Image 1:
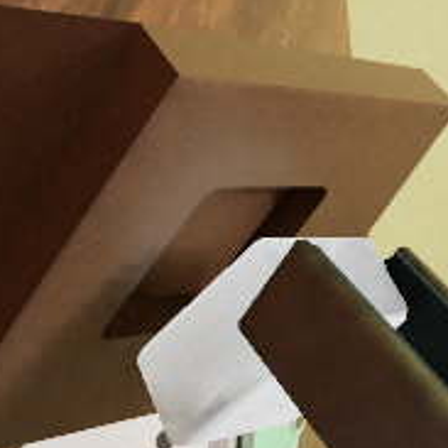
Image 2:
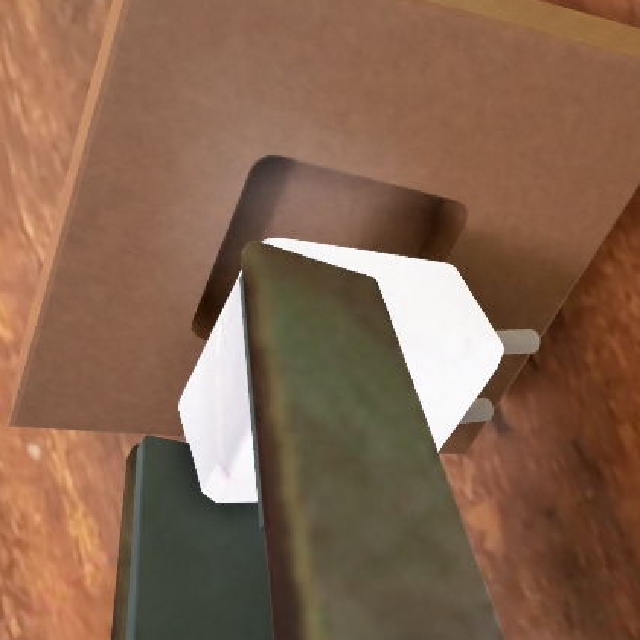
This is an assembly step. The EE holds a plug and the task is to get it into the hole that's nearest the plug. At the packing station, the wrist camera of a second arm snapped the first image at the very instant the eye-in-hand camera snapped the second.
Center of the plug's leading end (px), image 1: [256, 291]
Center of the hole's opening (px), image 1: [221, 259]
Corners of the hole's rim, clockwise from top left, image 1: [202, 187], [331, 186], [236, 319], [96, 341]
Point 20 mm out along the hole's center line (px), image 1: [265, 324]
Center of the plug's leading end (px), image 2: [316, 331]
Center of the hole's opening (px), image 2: [329, 271]
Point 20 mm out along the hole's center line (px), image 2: [350, 348]
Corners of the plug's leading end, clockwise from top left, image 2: [255, 231], [463, 250], [364, 409], [169, 413]
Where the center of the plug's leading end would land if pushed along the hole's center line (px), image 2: [303, 278]
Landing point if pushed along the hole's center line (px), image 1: [224, 245]

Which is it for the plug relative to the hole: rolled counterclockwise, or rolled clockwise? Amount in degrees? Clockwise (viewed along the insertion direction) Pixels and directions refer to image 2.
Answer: Clockwise, 2.7 degrees

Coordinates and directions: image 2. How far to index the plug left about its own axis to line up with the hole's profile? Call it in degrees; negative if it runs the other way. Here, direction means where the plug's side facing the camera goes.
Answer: 2.7

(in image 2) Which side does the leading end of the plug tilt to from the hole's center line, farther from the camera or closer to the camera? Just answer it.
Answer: Closer

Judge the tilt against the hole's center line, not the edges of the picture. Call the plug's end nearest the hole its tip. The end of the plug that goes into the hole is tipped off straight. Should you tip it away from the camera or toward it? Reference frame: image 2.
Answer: away

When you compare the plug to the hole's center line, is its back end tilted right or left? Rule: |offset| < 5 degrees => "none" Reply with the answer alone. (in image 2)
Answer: Right

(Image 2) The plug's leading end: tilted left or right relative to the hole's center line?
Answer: Left
